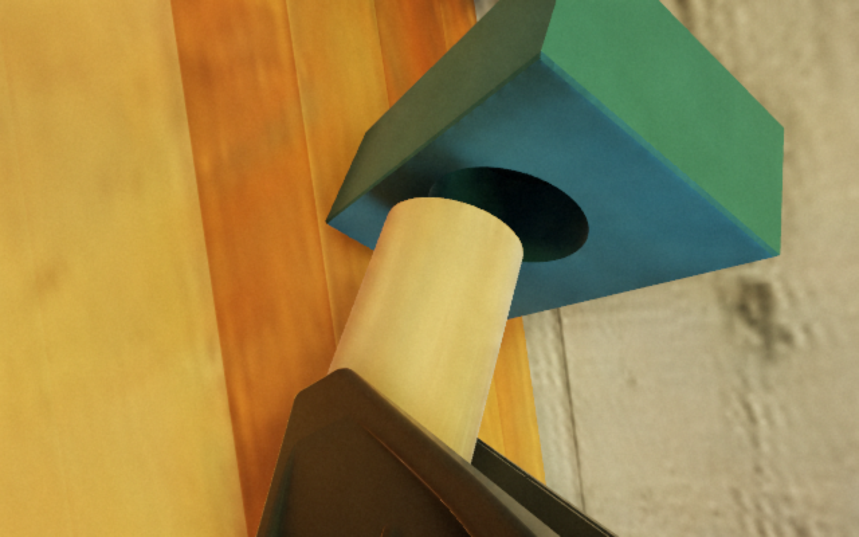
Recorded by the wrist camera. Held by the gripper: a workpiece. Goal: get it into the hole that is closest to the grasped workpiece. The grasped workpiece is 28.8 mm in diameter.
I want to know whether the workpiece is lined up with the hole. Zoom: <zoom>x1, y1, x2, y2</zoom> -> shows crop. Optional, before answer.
<zoom>220, 40, 650, 470</zoom>
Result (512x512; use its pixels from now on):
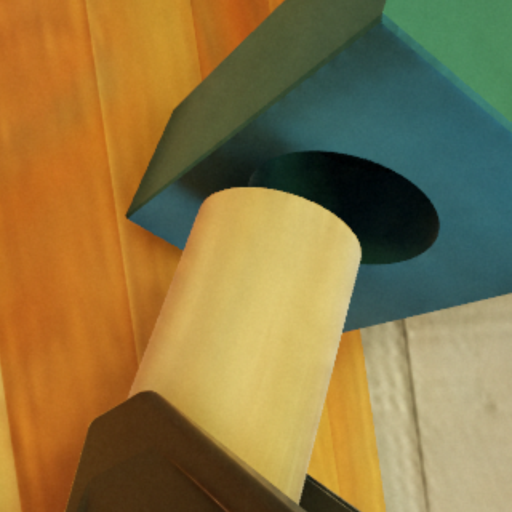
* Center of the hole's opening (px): (340, 214)
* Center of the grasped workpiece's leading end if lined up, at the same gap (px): (331, 243)
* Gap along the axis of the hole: 6.0 mm
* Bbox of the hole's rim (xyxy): [247, 151, 439, 264]
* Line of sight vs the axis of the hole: 58°
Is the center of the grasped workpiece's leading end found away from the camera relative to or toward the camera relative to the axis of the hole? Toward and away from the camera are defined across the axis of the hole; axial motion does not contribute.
Away
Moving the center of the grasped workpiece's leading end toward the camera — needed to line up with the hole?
Yes
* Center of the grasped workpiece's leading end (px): (279, 234)
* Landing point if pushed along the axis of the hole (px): (288, 206)
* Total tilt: 1°
